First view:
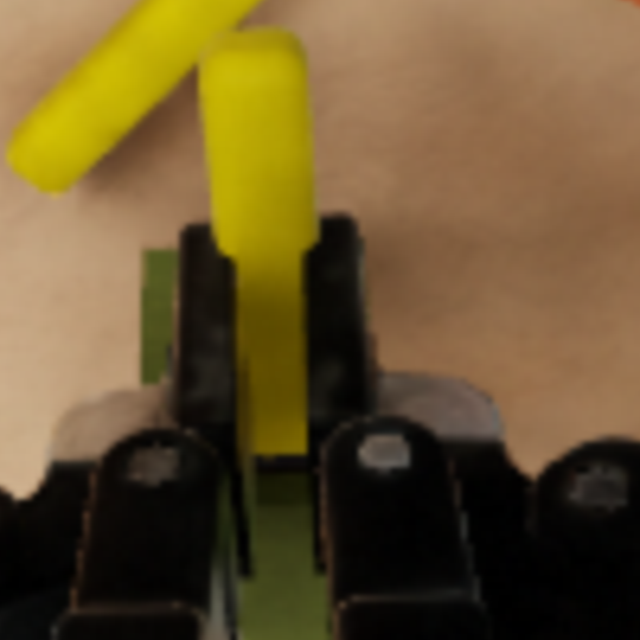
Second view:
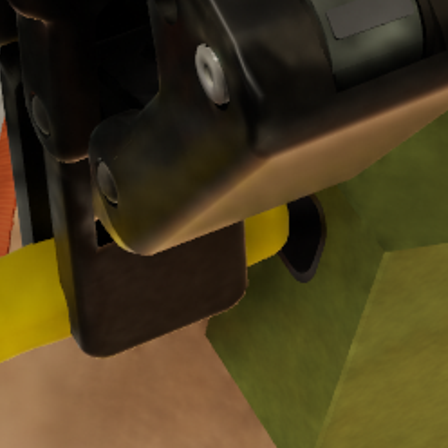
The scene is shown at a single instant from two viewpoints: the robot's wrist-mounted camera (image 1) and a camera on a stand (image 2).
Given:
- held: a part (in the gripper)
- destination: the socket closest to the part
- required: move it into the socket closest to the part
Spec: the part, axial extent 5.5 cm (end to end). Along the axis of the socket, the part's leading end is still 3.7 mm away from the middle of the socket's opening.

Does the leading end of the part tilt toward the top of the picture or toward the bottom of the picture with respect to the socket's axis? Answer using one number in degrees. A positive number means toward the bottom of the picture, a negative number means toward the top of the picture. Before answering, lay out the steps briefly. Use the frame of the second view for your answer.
Leading end at x=277, y=202
30 mm back along its center line: x=60, y=285
If it were straight, that would be at x=64, y=231
The difference has a component of 53.5 px toward the bottom of the picture
At about 8.2 px/mm, that's 53.5 / 8.2 = 6.5 mm
Its back end leans asin(6.5 / 30) = 13° that way, so its leading end points toward the top of the picture
=> -13

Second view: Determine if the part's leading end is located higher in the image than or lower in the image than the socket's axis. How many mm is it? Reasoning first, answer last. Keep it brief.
Leading end at x=277, y=202, socket at x=294, y=223
Gap along the axis ≈ 3.7 mm
Pushed straight in, it lands at x=302, y=199
Its miss has a component of 22.7 px toward the top of the picture
Scale that way ≈ 7.75 px/mm
Offset = 22.7 / 7.75 = 2.9 mm
=> 2.9 mm higher

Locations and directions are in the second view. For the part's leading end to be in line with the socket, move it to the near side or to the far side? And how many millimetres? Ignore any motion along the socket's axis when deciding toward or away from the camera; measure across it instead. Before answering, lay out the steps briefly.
The second view: leading end at x=277, y=202, socket at x=294, y=223
The first view: leading end at x=284, y=441, socket at x=285, y=428
Let g be the gap along the axis, d the offset away from the second view's camera, and s the offset downward in the second view
s ≈ -2.9 mm
In the second view it looks 1.8 mm out along the axis: 0.87 g + 0.5 d = 1.8
In the first view it looks -0.2 mm across the axis (right is positive): 0.74 d - 0.67 s = -0.2
Solving: g = 3.7 mm, d = -2.9 mm
=> 2.9 mm to the far side

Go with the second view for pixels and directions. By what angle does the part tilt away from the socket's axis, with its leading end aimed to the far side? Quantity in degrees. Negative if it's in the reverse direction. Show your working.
If it were straight, the part would be seen about 60° from end-on
It's seen about 72° from end-on
Its back end leans 72 - 60 = 12° to the far side, so its leading end points to the near side
=> -12
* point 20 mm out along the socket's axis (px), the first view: x=278, y=338
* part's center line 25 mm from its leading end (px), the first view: x=270, y=277
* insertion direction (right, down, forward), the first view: [0.09, 0.55, 0.83]
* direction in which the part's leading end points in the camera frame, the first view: [0.10, 0.77, 0.64]
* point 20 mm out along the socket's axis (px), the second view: x=157, y=242
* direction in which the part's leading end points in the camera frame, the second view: [0.85, -0.33, 0.41]
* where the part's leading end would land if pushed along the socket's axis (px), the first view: x=285, y=456
